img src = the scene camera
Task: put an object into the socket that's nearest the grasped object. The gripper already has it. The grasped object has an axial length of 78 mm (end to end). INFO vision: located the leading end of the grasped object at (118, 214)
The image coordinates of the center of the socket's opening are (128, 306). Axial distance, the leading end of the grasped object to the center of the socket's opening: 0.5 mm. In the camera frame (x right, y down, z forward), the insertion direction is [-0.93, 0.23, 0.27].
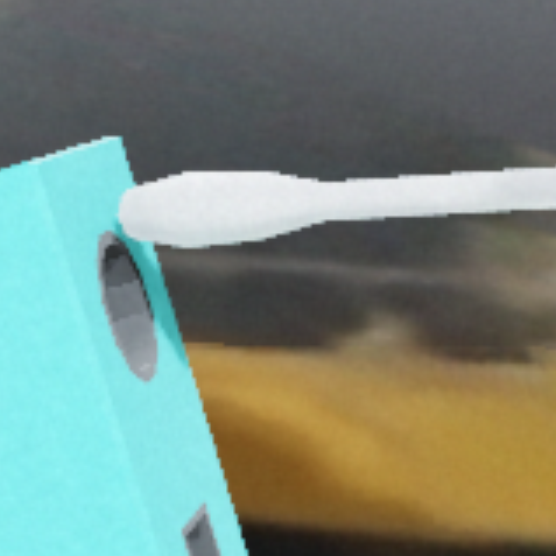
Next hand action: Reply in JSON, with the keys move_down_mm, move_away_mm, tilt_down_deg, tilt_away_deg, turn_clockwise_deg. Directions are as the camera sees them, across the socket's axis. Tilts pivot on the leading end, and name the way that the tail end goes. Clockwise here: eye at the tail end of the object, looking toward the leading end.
{"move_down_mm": 6.1, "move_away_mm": -2.1, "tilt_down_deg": -11, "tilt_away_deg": 15, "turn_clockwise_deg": 0}
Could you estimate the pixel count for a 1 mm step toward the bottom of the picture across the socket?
14.9
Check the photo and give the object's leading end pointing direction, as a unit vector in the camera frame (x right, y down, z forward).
[-0.87, -0.01, 0.48]
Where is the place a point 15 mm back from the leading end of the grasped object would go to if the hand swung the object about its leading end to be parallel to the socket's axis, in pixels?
(327, 152)
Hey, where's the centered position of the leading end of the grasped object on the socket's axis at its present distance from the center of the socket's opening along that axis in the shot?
(134, 304)
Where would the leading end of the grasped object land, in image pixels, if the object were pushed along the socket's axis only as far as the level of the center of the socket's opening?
(111, 216)
